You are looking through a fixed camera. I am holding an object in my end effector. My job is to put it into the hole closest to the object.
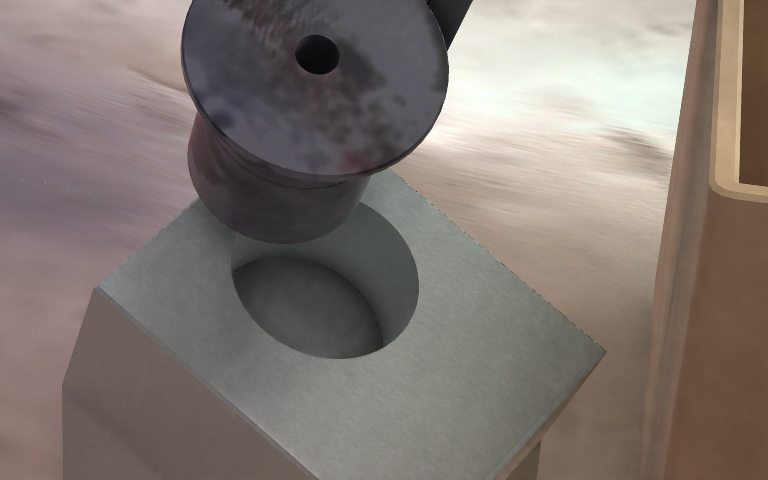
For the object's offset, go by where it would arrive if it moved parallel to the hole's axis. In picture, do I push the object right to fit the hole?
Yes

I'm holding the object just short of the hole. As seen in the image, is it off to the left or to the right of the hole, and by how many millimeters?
To the left, 17.4 mm

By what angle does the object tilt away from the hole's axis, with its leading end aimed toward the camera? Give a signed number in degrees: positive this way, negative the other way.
-7

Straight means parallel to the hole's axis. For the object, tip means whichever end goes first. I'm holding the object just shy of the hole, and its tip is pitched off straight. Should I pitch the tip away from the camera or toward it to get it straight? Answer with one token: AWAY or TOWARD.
TOWARD

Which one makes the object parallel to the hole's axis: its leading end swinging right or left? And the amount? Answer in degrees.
left, 1°

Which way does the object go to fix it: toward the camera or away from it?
Toward the camera, 11.8 mm.

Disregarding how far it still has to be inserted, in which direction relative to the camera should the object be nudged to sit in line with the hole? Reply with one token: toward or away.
toward
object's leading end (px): (276, 164)
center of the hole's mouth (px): (325, 272)
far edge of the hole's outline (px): (358, 200)
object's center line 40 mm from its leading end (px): (313, 64)
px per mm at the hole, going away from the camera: 4.3
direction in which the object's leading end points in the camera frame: [-0.21, 0.41, 0.89]
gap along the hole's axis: 9.3 mm
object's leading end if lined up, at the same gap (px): (337, 248)
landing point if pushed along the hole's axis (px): (266, 189)
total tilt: 7°
